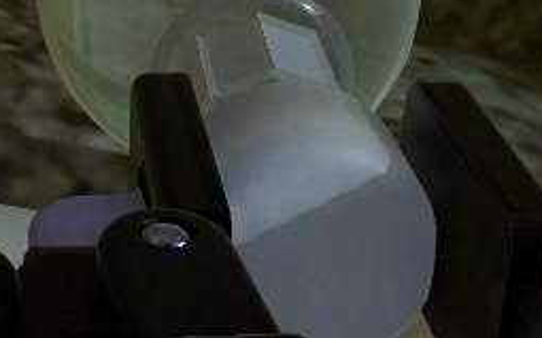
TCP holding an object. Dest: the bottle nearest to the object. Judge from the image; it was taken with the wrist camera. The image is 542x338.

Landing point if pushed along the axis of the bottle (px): [270, 134]
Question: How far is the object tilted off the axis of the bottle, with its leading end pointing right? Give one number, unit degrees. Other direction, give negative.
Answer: -2
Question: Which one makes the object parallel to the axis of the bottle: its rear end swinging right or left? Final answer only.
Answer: Left
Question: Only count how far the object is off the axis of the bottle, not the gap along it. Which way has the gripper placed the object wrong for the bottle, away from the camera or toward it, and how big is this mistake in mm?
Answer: Toward the camera, 1.6 mm.
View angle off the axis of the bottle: 33 degrees
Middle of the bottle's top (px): [270, 144]
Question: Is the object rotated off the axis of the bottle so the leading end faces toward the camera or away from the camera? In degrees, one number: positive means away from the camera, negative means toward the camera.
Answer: 9
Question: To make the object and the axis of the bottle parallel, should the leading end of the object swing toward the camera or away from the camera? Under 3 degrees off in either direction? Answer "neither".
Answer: Toward
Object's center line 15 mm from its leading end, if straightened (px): [308, 264]
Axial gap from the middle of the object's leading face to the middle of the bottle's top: 1.28 cm
